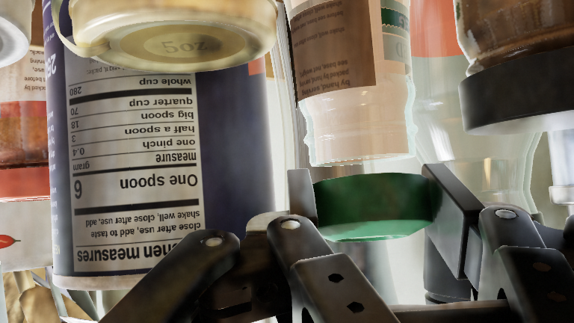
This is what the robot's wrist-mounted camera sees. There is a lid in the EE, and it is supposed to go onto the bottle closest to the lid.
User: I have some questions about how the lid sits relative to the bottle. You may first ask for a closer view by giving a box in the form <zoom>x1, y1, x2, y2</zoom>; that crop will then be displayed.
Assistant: <zoom>250, 100, 460, 310</zoom>
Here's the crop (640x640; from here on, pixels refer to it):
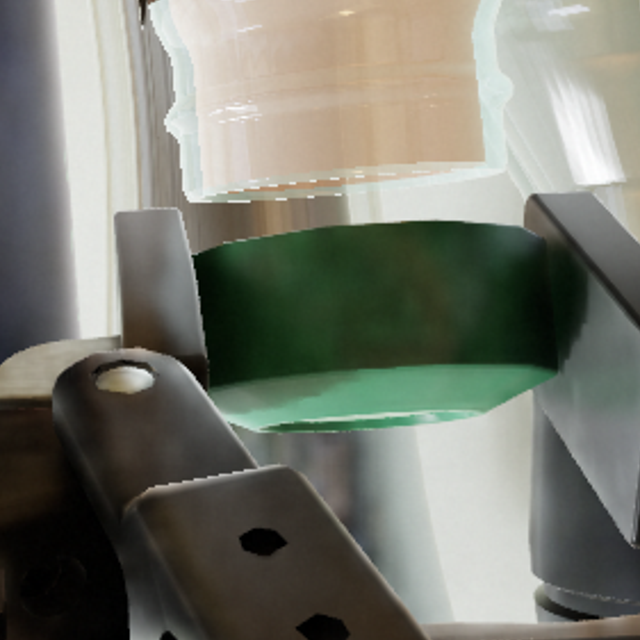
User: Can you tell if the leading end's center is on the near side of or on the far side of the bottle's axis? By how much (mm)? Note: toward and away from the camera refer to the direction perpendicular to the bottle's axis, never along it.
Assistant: Hard to tell from this view: probably between 2.0 mm to the near side and 17.0 mm to the far side. A closer look or another angle would help.
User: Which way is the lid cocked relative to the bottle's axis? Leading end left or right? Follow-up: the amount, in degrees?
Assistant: 0.3° left
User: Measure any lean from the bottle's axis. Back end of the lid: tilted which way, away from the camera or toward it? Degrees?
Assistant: Toward the camera, 9.6°
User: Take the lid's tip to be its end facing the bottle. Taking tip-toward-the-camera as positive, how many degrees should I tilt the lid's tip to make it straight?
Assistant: 9.6 degrees
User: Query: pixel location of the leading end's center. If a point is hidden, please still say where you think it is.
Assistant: [351, 259]
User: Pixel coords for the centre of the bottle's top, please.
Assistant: [343, 187]
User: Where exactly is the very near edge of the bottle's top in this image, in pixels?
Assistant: [342, 177]
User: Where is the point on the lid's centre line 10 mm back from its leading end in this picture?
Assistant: [360, 351]
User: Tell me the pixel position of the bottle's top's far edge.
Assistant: [344, 195]
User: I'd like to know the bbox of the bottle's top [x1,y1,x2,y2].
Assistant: [184, 169, 507, 203]
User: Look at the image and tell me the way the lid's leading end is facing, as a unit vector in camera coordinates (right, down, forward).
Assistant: [-0.06, -0.97, 0.23]
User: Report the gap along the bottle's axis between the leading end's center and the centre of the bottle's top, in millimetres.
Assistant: 7.9
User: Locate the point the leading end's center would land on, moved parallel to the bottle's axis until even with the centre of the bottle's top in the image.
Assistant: [344, 187]
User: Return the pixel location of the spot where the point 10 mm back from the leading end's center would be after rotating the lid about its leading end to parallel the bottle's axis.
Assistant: [359, 352]
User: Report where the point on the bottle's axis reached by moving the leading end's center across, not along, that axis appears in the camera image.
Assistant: [350, 260]
